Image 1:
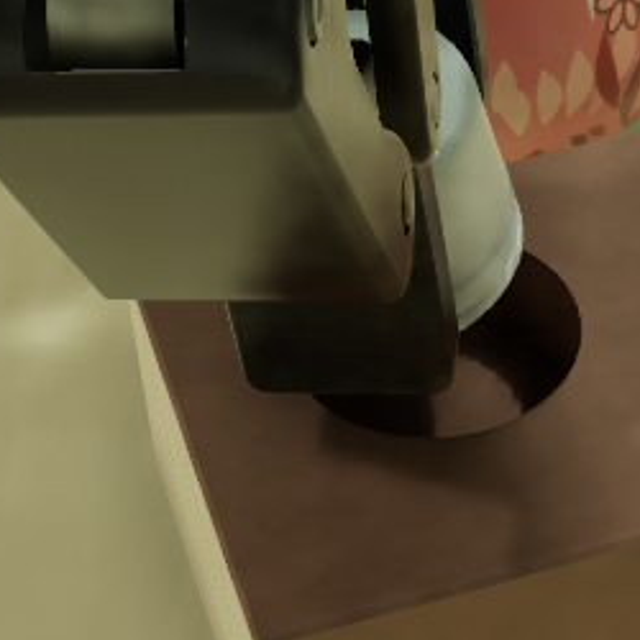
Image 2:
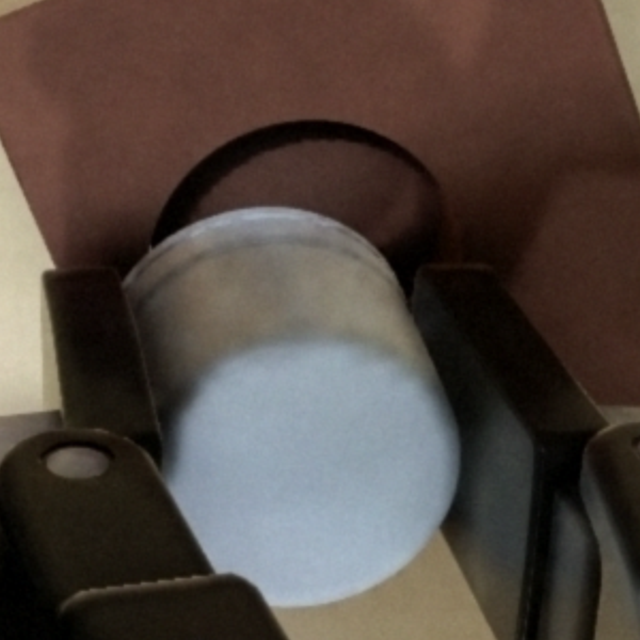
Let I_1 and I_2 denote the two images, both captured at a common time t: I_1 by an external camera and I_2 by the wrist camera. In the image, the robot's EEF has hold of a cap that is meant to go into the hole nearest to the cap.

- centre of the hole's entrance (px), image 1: (435, 330)
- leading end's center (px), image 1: (382, 248)
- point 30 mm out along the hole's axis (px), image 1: (417, 119)
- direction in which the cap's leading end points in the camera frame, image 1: [0.10, 0.65, 0.75]
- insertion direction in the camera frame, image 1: [-0.01, 0.74, 0.68]
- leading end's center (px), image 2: (252, 343)
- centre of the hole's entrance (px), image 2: (303, 266)
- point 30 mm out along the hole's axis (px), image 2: (330, 387)
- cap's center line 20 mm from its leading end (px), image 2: (288, 450)
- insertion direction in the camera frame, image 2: [0.09, -0.29, 0.95]
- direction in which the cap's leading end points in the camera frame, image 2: [-0.03, -0.39, 0.92]
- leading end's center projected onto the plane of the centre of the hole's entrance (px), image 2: (249, 317)
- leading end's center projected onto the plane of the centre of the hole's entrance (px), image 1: (386, 295)
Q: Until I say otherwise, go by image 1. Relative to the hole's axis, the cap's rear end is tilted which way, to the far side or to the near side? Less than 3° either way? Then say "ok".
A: near side
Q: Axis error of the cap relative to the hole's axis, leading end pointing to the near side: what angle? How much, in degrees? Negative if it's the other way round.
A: -6
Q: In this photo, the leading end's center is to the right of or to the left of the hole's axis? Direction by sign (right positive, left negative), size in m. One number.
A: -0.0049
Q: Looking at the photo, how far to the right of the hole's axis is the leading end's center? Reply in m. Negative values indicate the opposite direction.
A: -0.0049
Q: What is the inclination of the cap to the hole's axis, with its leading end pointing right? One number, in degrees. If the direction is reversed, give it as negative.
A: 7
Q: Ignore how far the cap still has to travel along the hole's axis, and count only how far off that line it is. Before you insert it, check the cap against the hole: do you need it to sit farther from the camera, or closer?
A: Closer
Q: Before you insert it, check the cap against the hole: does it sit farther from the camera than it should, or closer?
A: Farther
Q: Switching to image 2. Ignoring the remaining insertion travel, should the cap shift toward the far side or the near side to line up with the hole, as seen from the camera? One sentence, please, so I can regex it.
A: It should shift toward the near side.
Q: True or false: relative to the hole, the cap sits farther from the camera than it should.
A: True
